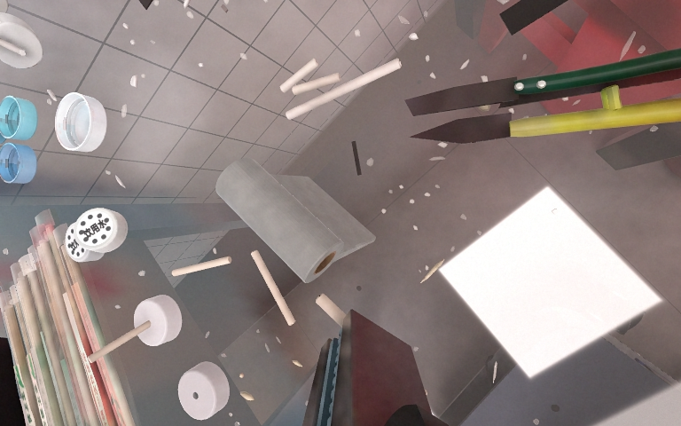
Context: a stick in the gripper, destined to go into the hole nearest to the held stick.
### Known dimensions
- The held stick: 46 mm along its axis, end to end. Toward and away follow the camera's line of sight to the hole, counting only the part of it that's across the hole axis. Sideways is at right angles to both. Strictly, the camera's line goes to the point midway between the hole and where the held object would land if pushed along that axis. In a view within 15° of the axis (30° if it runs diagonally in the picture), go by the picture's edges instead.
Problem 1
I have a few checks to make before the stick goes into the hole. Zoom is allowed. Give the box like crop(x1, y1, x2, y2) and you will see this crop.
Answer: crop(250, 240, 360, 350)
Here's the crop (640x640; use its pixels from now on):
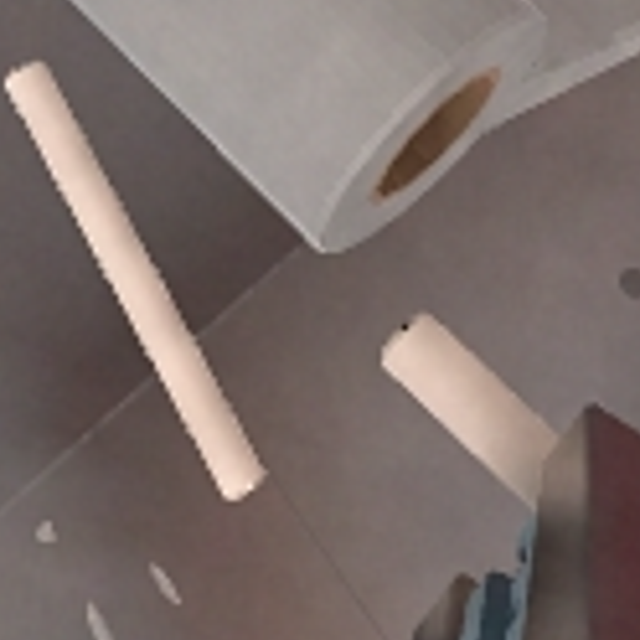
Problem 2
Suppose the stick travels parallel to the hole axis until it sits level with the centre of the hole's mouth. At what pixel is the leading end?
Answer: (326, 259)
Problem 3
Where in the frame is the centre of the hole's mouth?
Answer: (436, 135)
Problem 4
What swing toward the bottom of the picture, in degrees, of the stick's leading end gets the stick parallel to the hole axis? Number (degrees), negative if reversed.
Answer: -2
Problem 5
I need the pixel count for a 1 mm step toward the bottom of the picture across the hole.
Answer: 16.4
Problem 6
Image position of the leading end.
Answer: (400, 334)
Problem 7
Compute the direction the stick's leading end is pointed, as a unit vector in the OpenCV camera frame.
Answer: [-0.73, -0.61, 0.30]
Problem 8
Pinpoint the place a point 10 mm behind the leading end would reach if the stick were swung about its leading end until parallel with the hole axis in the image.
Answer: (518, 453)
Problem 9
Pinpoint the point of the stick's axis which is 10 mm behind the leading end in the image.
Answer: (521, 449)
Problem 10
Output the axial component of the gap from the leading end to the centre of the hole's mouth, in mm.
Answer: 6.5 mm
